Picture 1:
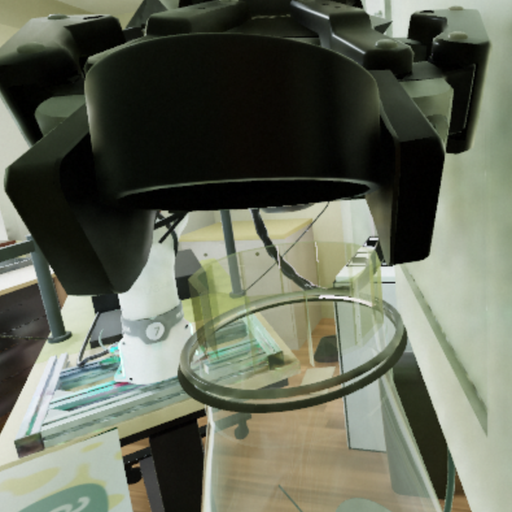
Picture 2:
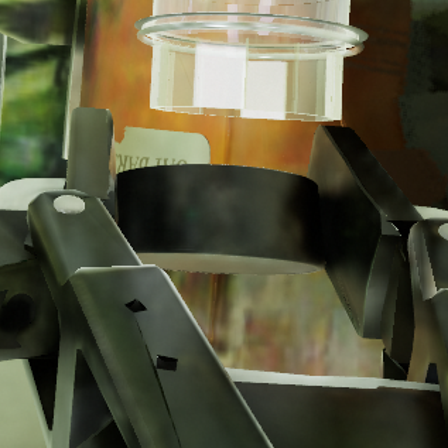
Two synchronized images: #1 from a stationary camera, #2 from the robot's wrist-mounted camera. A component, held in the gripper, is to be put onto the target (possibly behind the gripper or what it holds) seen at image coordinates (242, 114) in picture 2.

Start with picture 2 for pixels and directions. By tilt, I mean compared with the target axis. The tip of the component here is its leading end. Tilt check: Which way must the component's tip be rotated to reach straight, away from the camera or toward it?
The tip must be rotated 11.4° toward the camera.
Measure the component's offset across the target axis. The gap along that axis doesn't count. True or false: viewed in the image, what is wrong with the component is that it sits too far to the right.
False
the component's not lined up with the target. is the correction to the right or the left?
to the right
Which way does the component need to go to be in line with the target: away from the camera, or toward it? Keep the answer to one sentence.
It needs to go toward the camera.
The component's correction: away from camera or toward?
Toward the camera.
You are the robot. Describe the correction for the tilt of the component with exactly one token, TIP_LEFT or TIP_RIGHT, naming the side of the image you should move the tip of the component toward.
TIP_RIGHT
